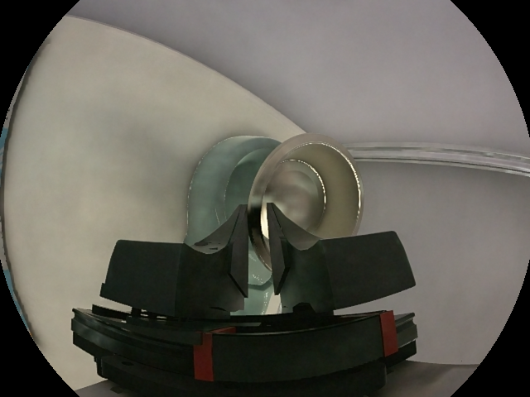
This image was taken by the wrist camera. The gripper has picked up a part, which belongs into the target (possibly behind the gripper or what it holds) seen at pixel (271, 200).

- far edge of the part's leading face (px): (324,210)
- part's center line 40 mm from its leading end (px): (318,210)
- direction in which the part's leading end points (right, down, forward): [-0.43, -0.11, 0.90]
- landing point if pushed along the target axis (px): (272,200)
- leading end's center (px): (293,204)
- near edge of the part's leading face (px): (252,196)
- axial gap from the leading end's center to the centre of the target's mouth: 33 mm
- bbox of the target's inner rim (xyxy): [224, 147, 304, 251]
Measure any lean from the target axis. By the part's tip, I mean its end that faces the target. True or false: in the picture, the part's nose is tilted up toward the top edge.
True
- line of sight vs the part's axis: 35 degrees
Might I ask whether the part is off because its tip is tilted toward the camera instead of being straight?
No
